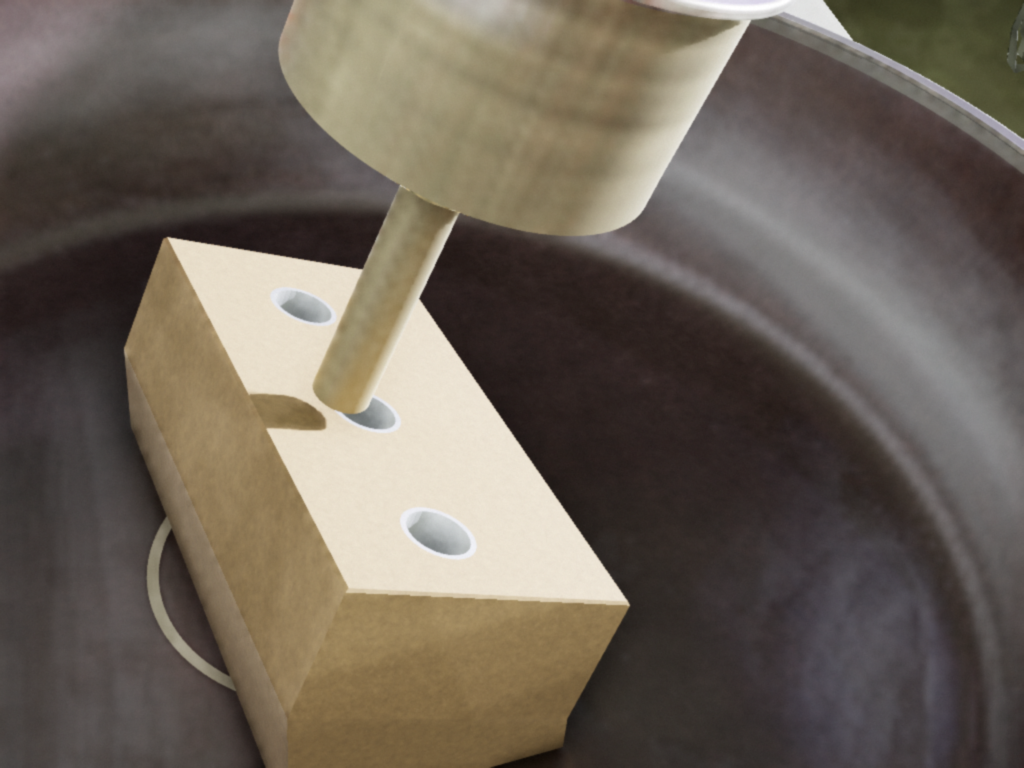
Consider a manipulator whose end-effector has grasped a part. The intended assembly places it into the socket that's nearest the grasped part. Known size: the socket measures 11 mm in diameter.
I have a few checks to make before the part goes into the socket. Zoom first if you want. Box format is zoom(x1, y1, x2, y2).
zoom(140, 160, 460, 480)
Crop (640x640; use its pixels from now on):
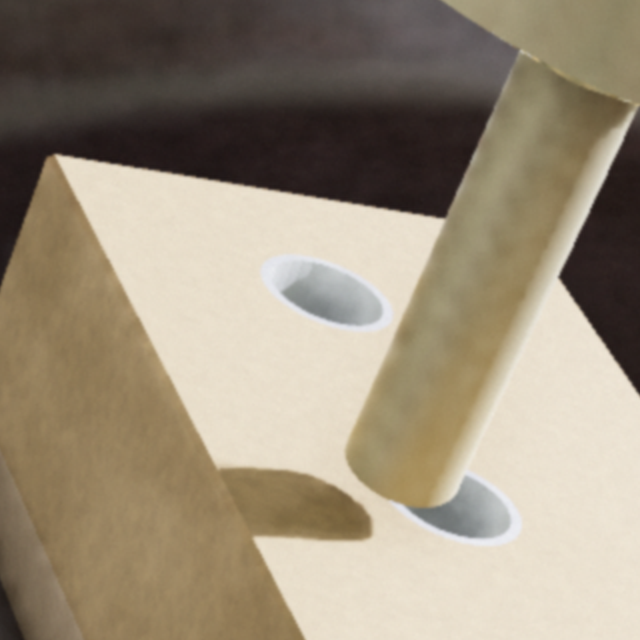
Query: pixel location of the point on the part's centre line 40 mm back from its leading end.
(577, 82)
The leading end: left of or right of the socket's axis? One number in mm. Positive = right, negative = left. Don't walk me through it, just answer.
-5
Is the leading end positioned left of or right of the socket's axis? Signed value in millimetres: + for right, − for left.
-5
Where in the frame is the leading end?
(402, 466)
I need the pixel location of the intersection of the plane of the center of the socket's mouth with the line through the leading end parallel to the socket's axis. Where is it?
(381, 513)
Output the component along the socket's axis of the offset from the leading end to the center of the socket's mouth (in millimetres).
5 mm
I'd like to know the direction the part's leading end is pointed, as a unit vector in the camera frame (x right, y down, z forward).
[-0.39, 0.74, 0.55]
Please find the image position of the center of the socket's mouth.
(451, 500)
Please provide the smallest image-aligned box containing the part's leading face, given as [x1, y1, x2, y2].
[344, 426, 458, 507]
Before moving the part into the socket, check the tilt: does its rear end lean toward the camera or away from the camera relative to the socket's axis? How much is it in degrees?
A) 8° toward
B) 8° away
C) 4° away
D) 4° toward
A
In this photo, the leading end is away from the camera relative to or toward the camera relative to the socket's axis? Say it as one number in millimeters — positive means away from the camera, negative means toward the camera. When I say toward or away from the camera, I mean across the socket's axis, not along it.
-7
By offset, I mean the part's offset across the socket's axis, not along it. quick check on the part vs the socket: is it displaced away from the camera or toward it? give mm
toward the camera, 7 mm
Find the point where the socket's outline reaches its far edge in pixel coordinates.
(462, 473)
